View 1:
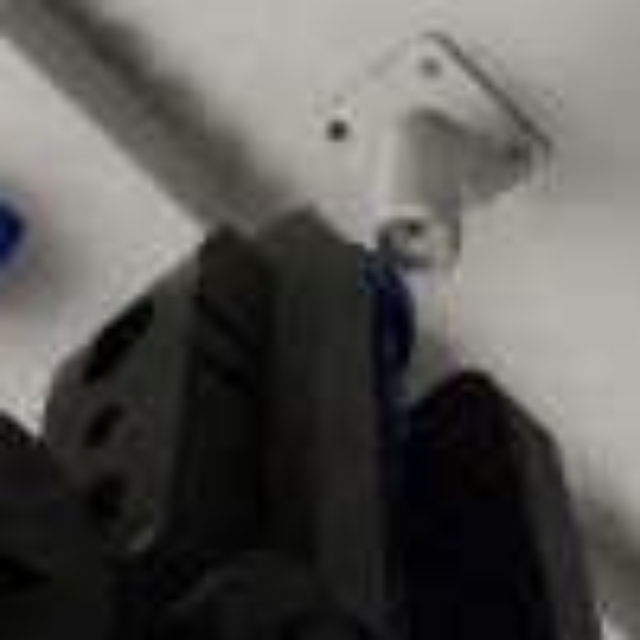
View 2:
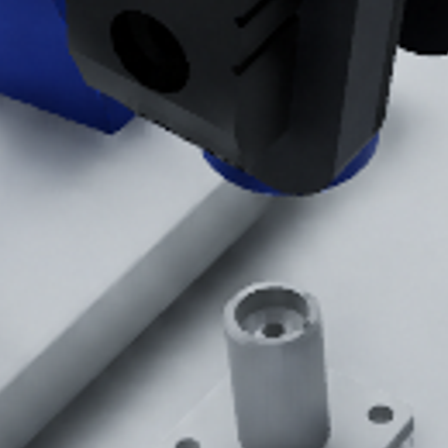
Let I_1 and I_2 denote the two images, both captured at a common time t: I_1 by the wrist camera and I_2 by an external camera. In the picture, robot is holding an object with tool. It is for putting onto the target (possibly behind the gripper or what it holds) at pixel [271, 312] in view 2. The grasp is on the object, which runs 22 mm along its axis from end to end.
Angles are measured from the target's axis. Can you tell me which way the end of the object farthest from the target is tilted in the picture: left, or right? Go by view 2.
Right
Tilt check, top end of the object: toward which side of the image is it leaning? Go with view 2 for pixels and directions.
Right
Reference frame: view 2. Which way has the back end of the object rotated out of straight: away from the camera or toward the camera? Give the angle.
Toward the camera, 4°
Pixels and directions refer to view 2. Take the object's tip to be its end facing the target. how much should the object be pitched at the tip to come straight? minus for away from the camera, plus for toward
+4°
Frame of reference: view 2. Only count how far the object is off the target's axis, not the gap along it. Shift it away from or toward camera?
Toward
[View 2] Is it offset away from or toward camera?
Away
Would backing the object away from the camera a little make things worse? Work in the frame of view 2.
Yes
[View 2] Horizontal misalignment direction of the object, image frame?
right
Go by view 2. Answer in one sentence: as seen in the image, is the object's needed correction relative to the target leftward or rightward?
Its needed correction is leftward.
